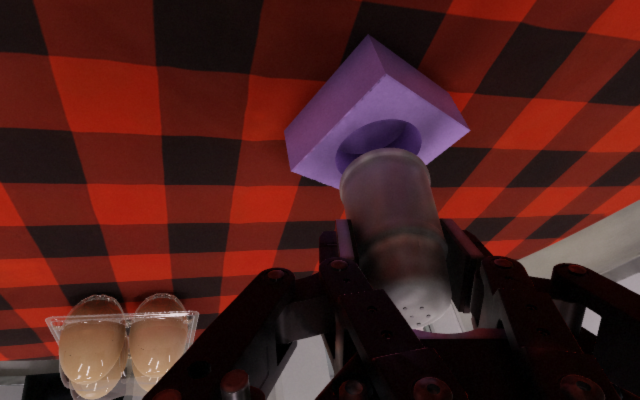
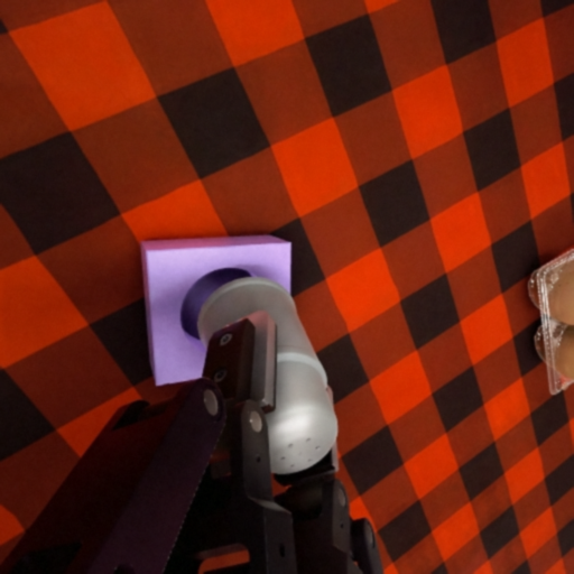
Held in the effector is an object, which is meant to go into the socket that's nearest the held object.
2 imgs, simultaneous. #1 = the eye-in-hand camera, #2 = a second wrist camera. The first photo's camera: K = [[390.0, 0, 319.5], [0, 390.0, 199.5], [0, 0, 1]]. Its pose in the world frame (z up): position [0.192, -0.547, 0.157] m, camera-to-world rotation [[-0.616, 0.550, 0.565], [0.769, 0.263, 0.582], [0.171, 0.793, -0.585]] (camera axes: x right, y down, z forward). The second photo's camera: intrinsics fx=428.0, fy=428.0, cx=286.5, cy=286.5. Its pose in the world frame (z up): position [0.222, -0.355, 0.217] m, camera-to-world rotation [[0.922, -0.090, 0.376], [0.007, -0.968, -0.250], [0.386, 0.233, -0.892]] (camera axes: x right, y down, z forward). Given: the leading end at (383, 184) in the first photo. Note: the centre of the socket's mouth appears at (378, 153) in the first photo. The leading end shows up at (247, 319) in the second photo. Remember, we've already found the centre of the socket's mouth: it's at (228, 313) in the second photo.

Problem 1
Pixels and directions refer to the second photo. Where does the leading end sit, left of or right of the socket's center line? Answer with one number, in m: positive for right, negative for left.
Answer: 0.004
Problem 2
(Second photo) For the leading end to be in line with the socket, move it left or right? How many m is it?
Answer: Left, 0.004 m
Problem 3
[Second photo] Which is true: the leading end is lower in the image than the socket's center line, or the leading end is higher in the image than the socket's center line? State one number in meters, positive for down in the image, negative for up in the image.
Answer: -0.002
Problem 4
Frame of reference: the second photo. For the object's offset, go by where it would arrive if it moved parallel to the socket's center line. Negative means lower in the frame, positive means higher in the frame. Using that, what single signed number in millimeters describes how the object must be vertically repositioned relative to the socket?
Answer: -2 mm
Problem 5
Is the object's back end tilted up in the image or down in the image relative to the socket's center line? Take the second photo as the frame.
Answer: Down
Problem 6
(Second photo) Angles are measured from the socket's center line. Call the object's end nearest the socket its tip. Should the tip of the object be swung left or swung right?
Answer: It should be swung left.
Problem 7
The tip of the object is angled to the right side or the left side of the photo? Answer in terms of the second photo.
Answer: It is angled to the right side.
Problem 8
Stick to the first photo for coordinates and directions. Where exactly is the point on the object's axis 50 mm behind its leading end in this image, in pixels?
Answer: (401, 264)
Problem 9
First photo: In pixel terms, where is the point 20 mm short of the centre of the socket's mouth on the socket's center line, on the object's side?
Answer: (389, 184)
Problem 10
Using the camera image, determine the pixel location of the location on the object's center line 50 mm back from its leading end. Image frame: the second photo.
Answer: (279, 399)
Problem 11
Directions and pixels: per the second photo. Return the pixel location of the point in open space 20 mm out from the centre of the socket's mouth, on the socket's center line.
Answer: (240, 326)
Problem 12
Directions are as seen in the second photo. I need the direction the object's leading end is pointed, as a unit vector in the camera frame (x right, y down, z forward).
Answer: [-0.29, -0.49, 0.82]
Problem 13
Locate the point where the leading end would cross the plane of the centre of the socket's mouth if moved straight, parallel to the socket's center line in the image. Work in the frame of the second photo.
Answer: (236, 308)
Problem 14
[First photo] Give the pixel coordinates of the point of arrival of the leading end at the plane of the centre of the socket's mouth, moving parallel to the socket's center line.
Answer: (375, 159)
